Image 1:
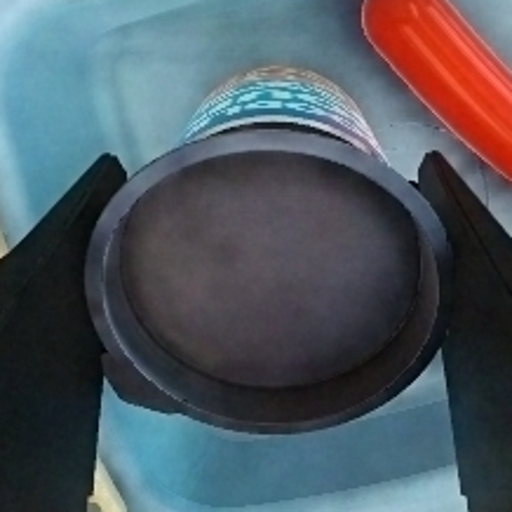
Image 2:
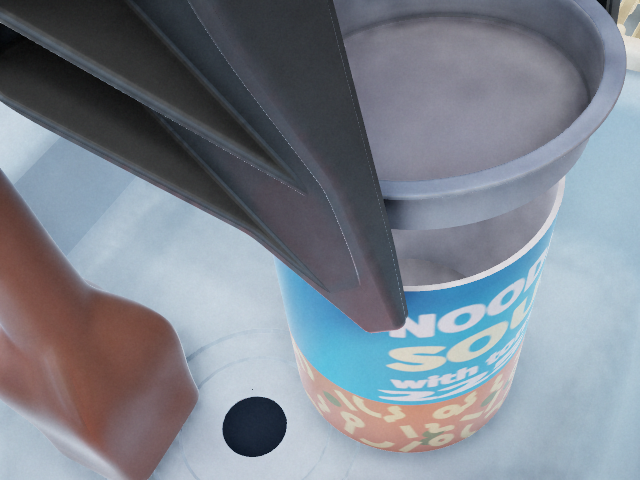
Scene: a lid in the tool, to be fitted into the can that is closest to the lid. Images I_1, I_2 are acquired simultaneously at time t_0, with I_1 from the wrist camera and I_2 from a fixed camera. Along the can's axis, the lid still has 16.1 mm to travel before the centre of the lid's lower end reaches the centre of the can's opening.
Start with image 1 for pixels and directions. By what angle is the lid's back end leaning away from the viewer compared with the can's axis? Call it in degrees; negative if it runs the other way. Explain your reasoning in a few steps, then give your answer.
If it were straight, the lid would be seen about 26° from end-on
It's seen about 32° from end-on
Its back end leans 32 - 26 = 6° away from the viewer, so its leading end points toward the viewer
Answer: +6

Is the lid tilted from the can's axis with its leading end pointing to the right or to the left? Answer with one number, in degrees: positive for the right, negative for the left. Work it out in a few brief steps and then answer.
Leading end at (270, 272)
10 mm back along its center line: (269, 302)
If it were straight, that would be at (269, 296)
The difference has a component of 0.0 px to the right
At about 5.69 px/mm, that's 0.0 / 5.69 = 0.0 mm
Its back end leans asin(0.0 / 10) = 0° that way
Answer: 0

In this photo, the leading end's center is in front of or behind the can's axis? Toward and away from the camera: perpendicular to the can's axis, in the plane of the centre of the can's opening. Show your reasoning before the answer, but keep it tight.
Image 1: leading end at (270, 272), can at (275, 254)
Image 2: leading end at (424, 110), can at (407, 163)
Let g be the gap along the axis, d the offset away from image 1's camera, and s the offset to the right in image 1
s ≈ -0.7 mm
In image 1 it looks 3.5 mm out along the axis: 0.41 g + 0.91 d + 0.01 s = 3.5
In image 2 it looks 9.7 mm out along the axis: 0.67 g + 0.48 d - 0.57 s = 9.7
Solving: g = 16.4 mm, d = -3.5 mm
Answer: In front

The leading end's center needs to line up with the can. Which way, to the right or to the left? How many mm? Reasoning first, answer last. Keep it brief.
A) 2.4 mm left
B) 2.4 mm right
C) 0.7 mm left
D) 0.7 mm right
Leading end at (270, 272), can at (275, 254)
Gap along the axis ≈ 16.1 mm
Pushed straight in, it lands at (272, 240)
Its miss has a component of 3.2 px to the left
Scale that way ≈ 4.67 px/mm
Offset = 3.2 / 4.67 = 0.7 mm
Answer: D
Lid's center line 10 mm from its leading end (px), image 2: (421, 65)
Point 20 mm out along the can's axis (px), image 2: (409, 88)
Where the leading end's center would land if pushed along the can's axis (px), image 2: (422, 169)

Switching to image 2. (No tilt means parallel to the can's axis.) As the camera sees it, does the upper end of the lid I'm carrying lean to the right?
No
